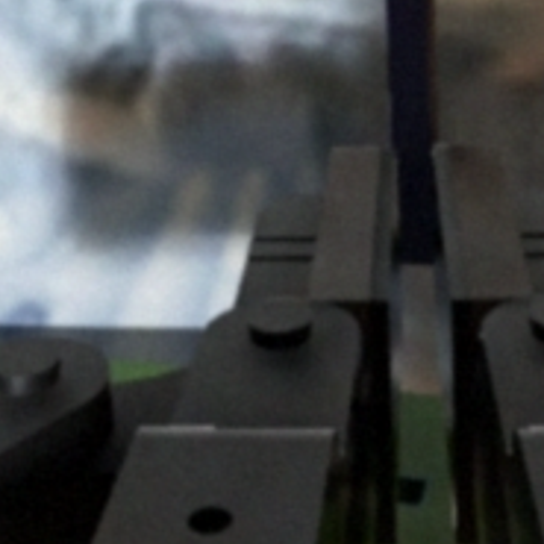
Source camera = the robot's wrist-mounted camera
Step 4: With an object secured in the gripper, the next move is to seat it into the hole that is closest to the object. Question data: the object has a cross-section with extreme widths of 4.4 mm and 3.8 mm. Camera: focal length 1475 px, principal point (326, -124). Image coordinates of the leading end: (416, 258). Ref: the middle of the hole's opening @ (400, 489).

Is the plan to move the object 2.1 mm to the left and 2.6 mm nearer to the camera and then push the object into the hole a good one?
Yes. It's already straight, so go ahead.
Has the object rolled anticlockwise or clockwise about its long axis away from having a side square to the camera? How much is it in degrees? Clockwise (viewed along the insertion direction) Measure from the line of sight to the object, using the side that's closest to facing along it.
clockwise, 11°
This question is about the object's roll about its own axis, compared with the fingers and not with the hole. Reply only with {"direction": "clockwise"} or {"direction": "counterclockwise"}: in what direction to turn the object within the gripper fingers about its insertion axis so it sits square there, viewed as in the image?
{"direction": "counterclockwise"}
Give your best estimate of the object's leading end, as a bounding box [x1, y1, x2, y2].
[392, 248, 440, 267]
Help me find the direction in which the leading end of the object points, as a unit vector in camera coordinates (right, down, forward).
[0.04, 0.98, 0.20]
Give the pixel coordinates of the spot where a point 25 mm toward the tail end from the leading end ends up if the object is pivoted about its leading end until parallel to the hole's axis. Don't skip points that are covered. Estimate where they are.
(413, 28)
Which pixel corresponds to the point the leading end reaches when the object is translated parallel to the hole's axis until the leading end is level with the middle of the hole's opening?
(419, 474)
